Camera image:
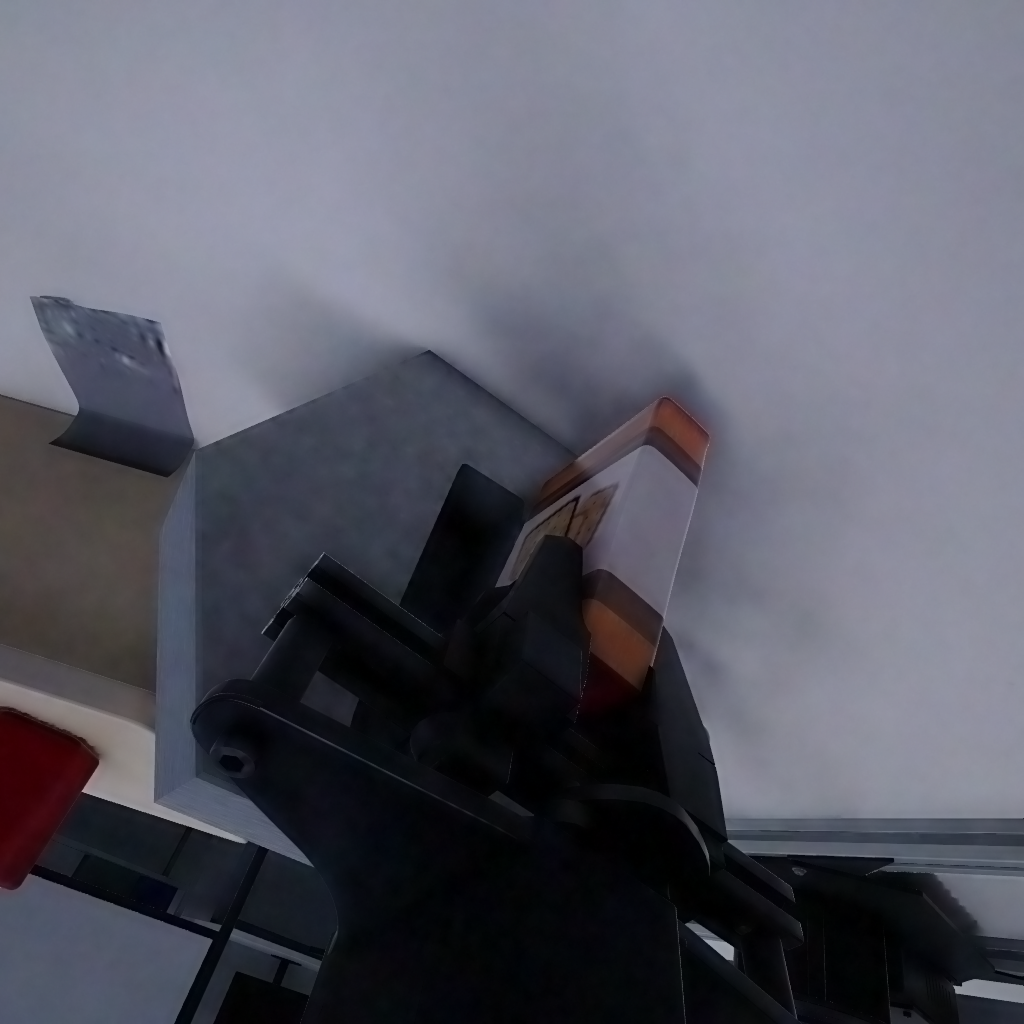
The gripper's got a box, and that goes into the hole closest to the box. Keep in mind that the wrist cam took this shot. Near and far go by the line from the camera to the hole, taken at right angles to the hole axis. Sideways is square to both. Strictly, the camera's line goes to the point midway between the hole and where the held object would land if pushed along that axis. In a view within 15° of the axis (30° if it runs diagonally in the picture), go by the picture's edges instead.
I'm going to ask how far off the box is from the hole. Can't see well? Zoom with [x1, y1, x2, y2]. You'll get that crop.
[170, 370, 770, 970]
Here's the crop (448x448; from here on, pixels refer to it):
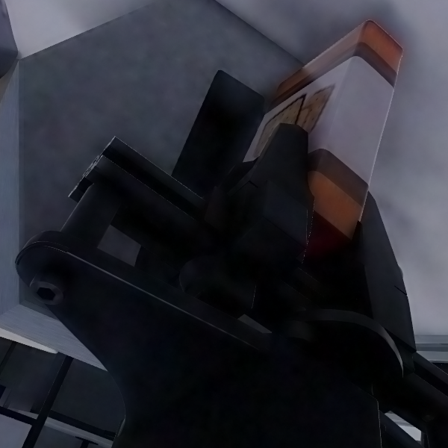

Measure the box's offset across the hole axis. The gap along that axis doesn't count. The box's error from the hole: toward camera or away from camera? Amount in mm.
Away from camera, 18.6 mm.

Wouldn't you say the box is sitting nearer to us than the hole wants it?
No

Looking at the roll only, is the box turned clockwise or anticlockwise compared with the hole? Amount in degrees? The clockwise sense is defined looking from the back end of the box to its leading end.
clockwise, 6°

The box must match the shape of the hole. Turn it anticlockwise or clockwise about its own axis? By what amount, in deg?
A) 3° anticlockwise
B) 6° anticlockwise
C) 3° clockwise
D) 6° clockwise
B
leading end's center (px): (262, 169)
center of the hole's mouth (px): (209, 170)
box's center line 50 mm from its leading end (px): (365, 112)
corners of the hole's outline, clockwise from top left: (217, 65), (266, 98), (200, 305), (129, 271)
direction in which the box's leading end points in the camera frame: [-0.55, 0.41, 0.73]

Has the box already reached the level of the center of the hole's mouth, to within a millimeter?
yes
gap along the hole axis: 0.6 mm
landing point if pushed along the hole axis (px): (261, 170)
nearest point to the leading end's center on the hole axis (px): (210, 169)
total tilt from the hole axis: 1°
